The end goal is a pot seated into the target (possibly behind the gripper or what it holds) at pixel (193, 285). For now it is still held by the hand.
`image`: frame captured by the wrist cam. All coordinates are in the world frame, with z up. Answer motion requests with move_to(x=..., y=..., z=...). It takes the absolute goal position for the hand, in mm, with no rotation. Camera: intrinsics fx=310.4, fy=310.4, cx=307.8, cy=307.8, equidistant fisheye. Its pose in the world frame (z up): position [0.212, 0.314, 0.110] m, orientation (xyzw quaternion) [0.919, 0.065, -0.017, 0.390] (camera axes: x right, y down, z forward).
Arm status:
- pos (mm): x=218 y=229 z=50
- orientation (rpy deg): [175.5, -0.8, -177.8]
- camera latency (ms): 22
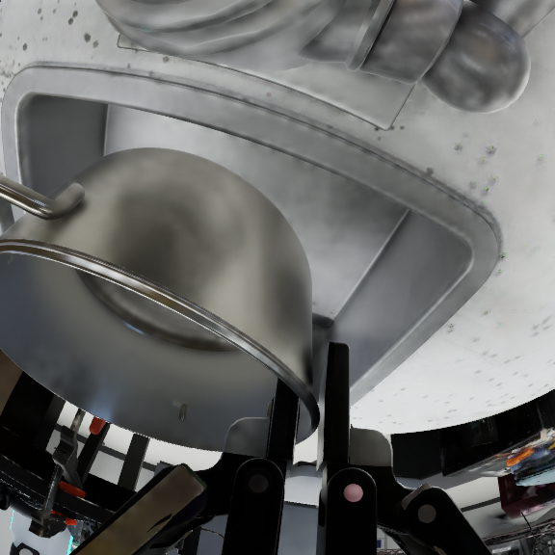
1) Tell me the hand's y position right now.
229

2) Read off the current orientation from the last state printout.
[175.5, -0.8, -177.8]

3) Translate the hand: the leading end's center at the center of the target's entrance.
move_to(x=218, y=209, z=41)
